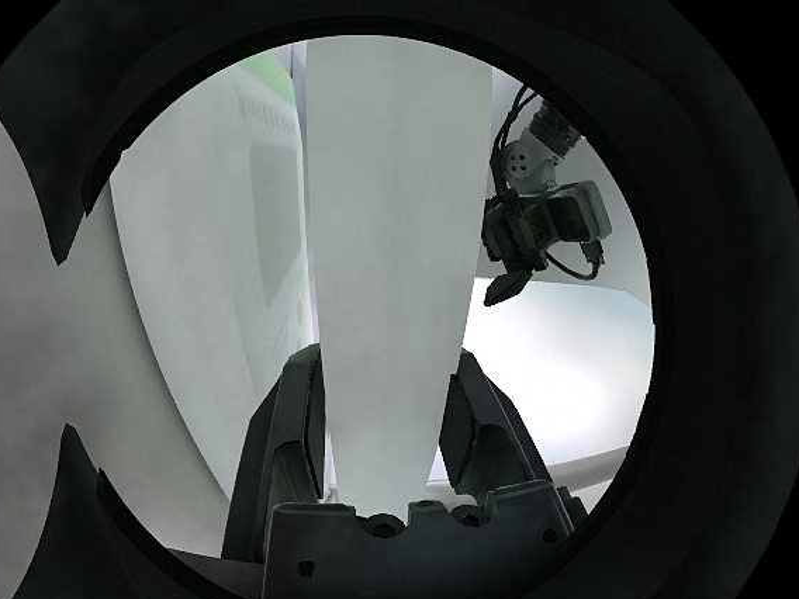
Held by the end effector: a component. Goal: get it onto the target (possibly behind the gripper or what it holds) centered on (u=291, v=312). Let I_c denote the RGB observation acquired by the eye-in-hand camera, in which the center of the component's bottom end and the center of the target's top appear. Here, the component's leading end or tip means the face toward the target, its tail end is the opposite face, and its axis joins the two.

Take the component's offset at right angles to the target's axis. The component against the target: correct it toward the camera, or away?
away
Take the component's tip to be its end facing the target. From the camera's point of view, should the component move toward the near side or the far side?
Toward the far side.
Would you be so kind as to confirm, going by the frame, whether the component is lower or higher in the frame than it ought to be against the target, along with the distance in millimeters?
Higher, 6.8 mm
